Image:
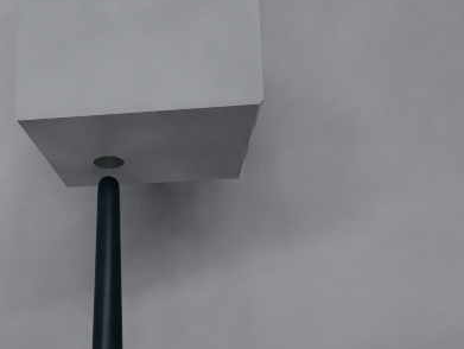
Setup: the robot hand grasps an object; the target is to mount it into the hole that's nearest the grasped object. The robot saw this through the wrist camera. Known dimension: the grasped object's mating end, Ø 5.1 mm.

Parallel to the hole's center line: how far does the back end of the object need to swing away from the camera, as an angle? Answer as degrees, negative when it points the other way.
2

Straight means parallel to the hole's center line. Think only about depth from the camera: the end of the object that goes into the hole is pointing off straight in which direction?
Away from the camera

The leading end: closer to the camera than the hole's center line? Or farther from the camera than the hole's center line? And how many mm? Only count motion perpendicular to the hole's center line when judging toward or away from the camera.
farther, 2.5 mm

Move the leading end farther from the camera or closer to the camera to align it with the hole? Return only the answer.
closer
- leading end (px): [108, 177]
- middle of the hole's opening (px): [108, 162]
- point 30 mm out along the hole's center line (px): [108, 311]
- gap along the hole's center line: 2.2 mm
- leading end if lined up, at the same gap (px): [108, 172]
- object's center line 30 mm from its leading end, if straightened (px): [108, 323]
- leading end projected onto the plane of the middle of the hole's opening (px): [108, 167]
